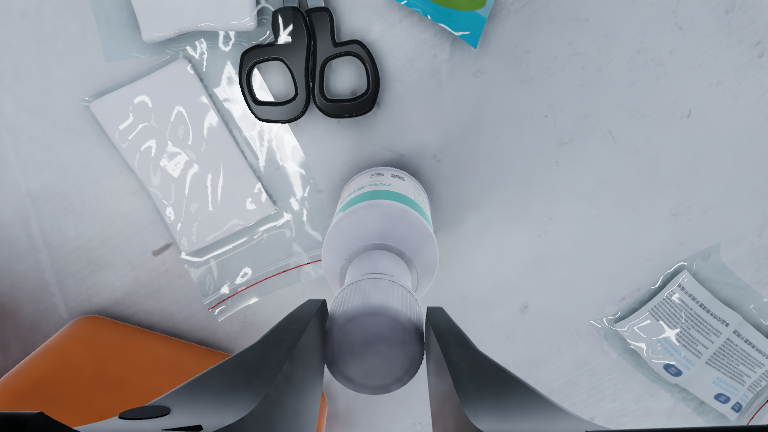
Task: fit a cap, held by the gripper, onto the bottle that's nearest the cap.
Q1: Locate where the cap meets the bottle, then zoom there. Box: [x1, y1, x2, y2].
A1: [240, 200, 440, 400]
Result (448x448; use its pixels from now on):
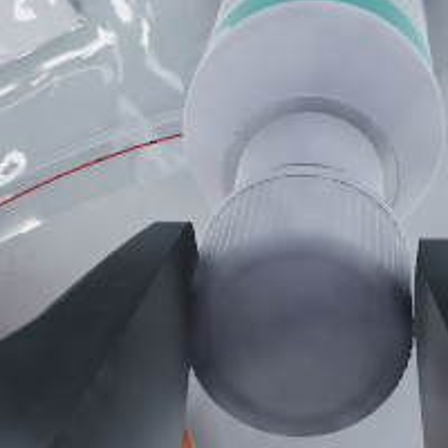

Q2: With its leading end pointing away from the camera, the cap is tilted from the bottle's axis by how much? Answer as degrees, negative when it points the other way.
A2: 4

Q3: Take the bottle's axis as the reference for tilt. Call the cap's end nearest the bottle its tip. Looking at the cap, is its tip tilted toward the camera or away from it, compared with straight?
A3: away

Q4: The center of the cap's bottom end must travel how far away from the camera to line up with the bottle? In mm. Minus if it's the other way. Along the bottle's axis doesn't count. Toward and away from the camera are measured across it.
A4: 2.6

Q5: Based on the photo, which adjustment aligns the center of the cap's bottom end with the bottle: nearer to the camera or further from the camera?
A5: further
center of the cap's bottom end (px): (304, 264)
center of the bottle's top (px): (305, 235)
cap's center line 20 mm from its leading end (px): (297, 339)
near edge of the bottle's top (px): (311, 162)
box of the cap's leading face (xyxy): [199, 165, 410, 358]
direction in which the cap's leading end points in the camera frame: [0.03, -0.26, 0.97]
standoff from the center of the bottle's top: 12.8 mm
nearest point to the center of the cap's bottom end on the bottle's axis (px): (302, 281)
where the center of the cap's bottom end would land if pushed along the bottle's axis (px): (307, 218)
